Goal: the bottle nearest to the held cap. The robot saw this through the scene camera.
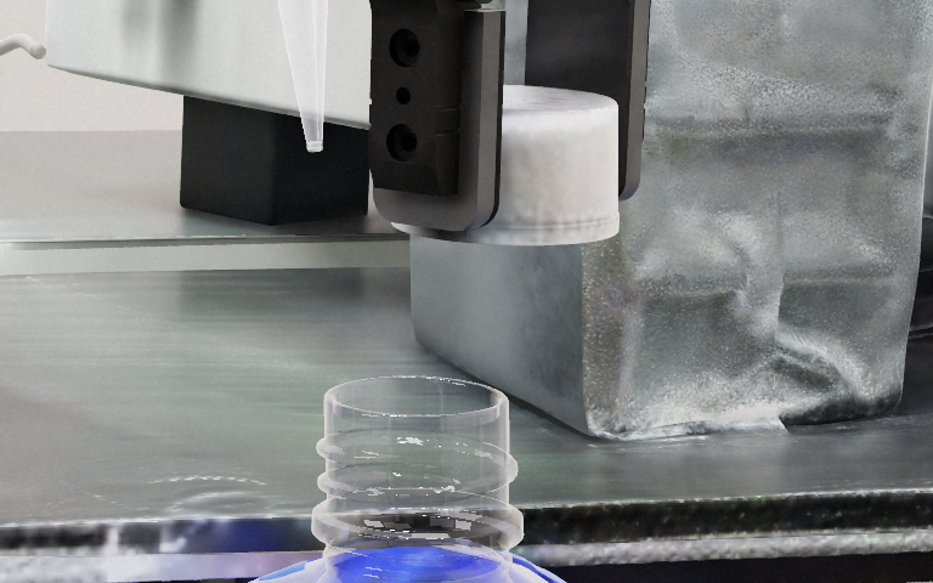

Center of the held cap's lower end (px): x=504, y=227
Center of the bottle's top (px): x=417, y=394
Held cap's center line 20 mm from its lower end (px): x=508, y=115
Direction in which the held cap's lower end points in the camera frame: [-0.03, 0.98, 0.18]
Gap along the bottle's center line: 32.2 mm
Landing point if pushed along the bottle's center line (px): x=497, y=403
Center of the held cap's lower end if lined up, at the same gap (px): x=423, y=220
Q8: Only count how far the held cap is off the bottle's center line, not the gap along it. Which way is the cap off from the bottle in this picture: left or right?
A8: right
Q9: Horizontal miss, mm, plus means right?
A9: 14.5 mm
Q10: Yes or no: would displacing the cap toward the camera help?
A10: No
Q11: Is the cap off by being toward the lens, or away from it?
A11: Toward the lens, 4.5 mm.
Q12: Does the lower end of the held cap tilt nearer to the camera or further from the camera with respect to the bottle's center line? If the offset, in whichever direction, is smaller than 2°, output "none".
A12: none
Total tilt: 1°
